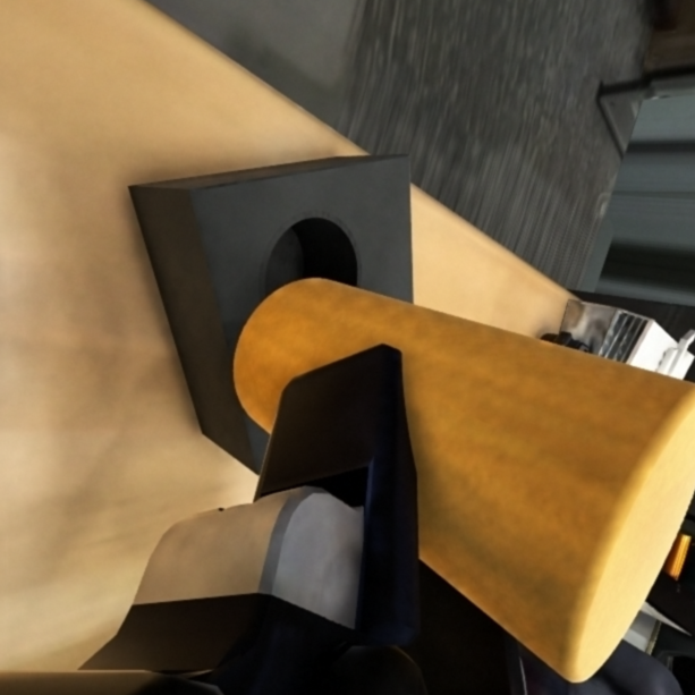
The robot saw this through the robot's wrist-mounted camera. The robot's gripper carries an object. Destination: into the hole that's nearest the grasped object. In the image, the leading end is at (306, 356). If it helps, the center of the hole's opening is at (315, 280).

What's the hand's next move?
Tilt the object's tail end 3 degrees up in the image and 6 degrees away from the camera, pivoting on its leading end. Move the object 20.5 mm up in the image and 23.4 mm away from the camera. Then slide it straight in.

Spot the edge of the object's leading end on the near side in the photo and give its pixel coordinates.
(235, 340)

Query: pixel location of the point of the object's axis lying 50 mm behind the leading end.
(483, 450)

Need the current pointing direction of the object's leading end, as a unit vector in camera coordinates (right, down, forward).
[-0.65, -0.29, 0.71]

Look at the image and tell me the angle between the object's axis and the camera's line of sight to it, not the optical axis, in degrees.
39 degrees

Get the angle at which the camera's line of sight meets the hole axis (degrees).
42 degrees

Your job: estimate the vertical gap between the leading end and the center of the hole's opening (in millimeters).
30.5 mm

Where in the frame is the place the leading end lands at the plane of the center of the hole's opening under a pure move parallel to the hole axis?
(236, 328)

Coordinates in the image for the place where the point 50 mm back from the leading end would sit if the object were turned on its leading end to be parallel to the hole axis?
(502, 436)

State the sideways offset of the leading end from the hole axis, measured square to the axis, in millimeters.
31.1 mm
